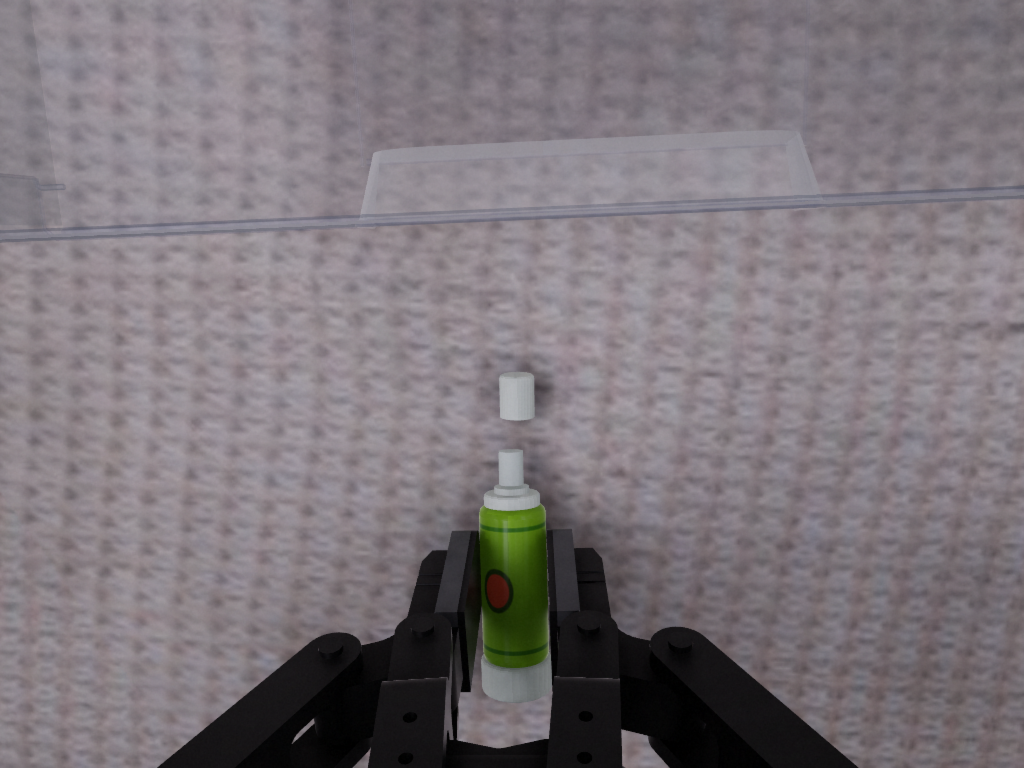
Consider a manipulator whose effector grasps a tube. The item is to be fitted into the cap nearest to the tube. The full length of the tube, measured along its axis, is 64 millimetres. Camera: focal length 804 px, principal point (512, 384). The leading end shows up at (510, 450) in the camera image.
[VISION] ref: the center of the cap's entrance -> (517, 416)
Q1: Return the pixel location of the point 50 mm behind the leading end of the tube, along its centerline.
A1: (516, 637)

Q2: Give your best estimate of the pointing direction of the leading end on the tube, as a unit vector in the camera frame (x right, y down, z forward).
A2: [-0.03, -1.00, -0.07]

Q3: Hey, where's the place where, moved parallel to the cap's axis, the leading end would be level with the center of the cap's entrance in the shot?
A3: (510, 420)

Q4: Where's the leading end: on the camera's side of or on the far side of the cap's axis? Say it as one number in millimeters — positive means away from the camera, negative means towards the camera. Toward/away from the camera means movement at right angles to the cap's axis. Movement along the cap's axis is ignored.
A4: -4.8

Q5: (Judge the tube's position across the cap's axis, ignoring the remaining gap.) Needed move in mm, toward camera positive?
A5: -4.8 mm

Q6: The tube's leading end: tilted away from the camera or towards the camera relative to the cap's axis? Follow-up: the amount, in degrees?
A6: Away, 7°

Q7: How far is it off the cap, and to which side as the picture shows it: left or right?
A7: 1.9 mm to the left

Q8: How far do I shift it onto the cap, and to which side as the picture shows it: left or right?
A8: 1.9 mm to the right
